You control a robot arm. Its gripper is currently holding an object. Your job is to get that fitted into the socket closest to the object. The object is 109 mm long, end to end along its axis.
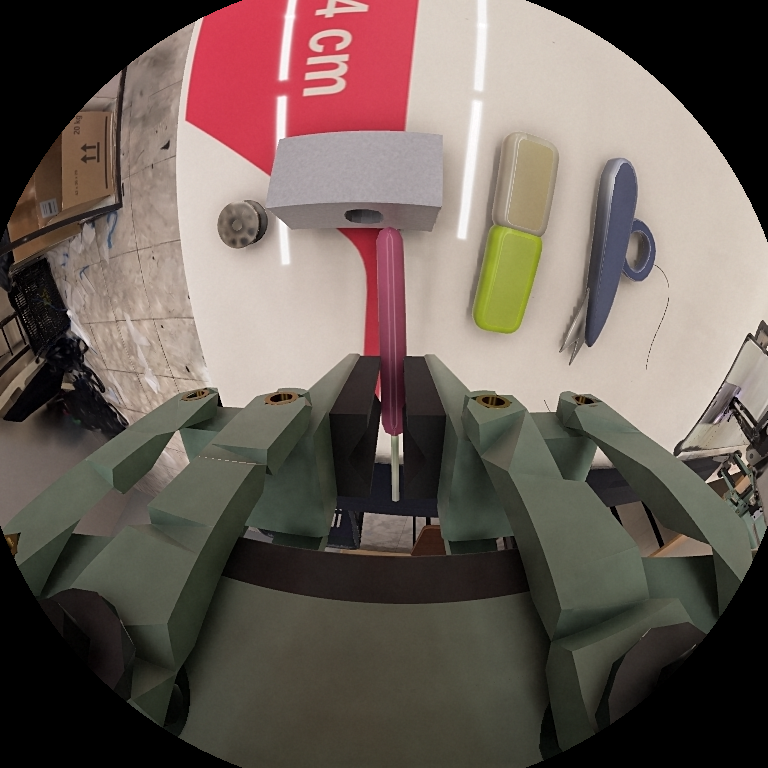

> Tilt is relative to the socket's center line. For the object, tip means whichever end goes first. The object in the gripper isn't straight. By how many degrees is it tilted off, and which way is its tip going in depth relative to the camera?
2°, tip away from the camera

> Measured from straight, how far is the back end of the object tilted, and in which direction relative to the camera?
2°, toward the camera

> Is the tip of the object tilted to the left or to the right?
The tip is tilted to the left.

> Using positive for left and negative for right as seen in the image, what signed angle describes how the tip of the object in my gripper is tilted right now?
5°

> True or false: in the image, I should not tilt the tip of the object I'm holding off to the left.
True

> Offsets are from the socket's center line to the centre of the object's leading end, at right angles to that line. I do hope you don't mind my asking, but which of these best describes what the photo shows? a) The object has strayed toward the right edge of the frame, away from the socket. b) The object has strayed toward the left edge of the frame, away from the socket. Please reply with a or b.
a

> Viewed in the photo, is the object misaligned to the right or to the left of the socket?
Right

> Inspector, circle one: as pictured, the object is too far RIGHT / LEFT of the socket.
Right

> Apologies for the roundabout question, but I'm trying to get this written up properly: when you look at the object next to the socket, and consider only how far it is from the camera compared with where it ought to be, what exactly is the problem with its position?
It's too close to the camera

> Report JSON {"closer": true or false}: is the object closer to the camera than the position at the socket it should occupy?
{"closer": true}
